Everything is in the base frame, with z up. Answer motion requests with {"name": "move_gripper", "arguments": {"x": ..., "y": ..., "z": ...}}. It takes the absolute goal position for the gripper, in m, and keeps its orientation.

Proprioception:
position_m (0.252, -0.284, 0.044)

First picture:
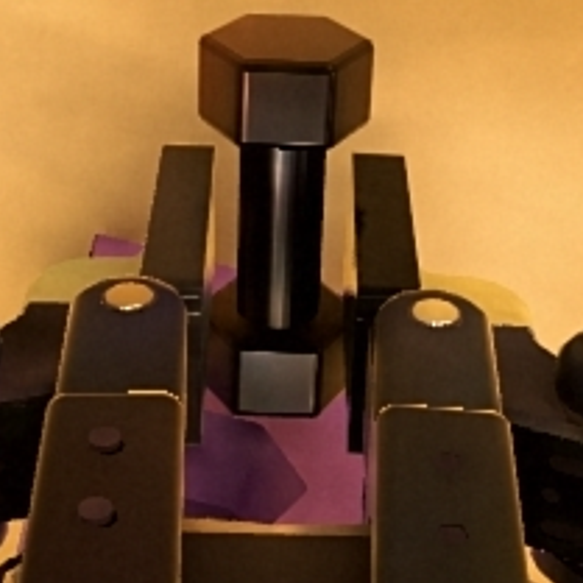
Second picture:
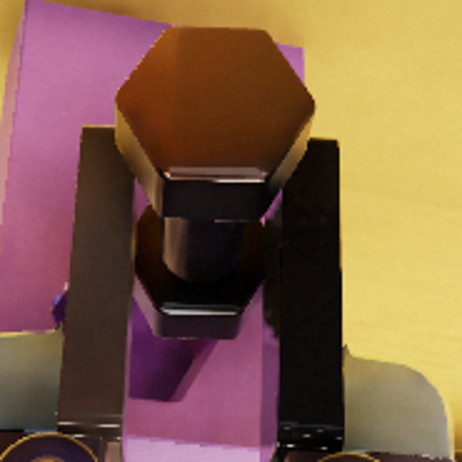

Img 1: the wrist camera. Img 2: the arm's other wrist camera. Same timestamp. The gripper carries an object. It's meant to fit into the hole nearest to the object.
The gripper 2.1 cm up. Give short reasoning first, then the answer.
Now at (0.252, -0.284, 0.044)
Move by (0.000, 0.000, 0.021)
x: 0.252 + 0.000 = 0.252
y: -0.284 + 0.000 = -0.284
z: 0.044 + 0.021 = 0.065
=> {"name": "move_gripper", "arguments": {"x": 0.252, "y": -0.284, "z": 0.065}}
